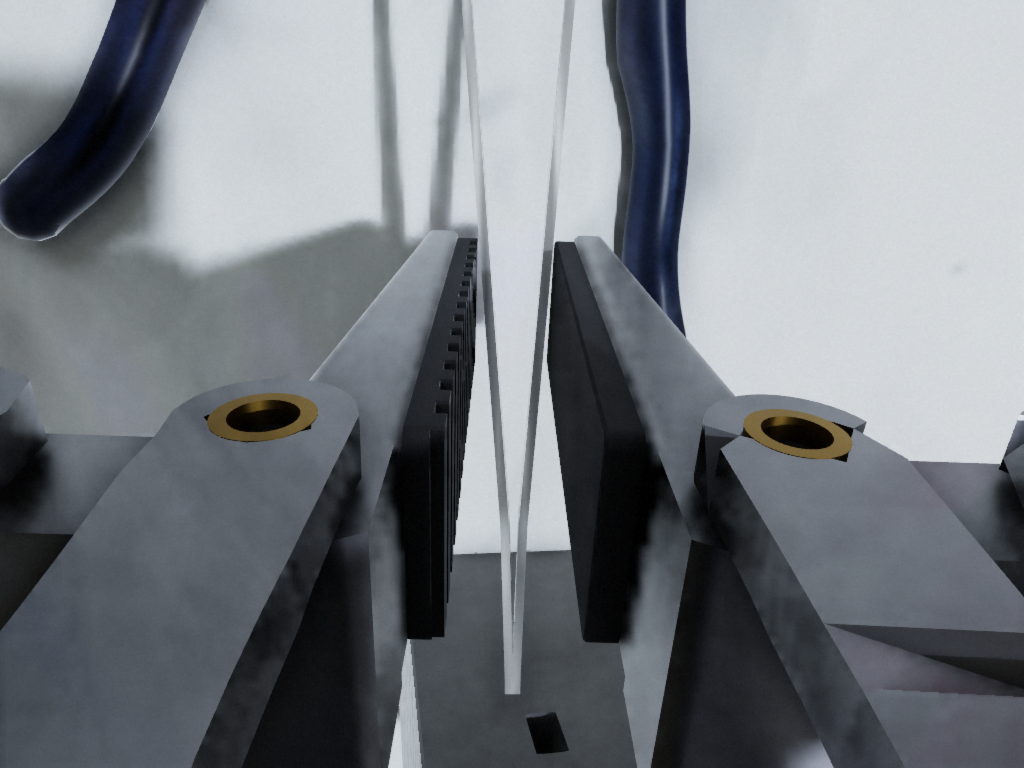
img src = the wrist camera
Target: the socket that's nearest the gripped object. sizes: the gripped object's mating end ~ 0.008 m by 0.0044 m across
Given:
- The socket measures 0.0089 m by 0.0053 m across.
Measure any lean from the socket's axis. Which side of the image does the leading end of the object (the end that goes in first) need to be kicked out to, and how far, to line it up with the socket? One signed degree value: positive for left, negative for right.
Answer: 4°
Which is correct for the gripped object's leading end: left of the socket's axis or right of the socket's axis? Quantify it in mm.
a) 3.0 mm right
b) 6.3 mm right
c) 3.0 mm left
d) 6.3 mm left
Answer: d
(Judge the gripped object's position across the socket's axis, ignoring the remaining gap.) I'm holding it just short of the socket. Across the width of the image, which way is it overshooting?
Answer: To the left.
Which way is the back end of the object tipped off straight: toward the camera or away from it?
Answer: The back end is tipped away from the camera.
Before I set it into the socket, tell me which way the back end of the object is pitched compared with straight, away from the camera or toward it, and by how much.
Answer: Away from the camera by 5°
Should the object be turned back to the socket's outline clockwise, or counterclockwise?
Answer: counterclockwise
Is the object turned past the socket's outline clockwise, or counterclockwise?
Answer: clockwise
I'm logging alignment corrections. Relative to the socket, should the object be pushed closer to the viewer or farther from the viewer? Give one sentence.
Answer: It should be pushed closer to the viewer.
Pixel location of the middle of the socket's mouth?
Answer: (546, 732)
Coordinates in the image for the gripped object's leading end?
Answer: (512, 683)
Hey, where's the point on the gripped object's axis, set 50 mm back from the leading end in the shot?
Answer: (514, 397)
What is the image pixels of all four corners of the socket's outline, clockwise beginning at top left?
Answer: (524, 713), (555, 711), (569, 751), (536, 754)
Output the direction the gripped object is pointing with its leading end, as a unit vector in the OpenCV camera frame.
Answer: [-0.01, 0.99, 0.17]
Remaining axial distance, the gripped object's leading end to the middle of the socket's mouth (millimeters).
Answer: 3.2 mm
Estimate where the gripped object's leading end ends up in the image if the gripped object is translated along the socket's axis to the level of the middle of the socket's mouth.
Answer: (511, 699)
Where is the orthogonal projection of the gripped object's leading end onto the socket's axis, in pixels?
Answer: (547, 715)
